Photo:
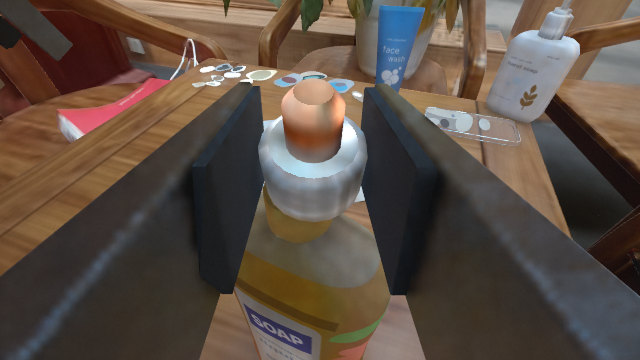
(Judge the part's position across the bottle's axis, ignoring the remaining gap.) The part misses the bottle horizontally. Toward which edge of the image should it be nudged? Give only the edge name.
left
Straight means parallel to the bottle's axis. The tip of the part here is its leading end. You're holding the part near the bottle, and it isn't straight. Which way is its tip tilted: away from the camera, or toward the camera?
away
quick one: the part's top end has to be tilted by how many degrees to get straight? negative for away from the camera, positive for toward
-13°
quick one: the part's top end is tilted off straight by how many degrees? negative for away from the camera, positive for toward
+13°
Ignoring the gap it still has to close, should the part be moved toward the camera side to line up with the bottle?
No
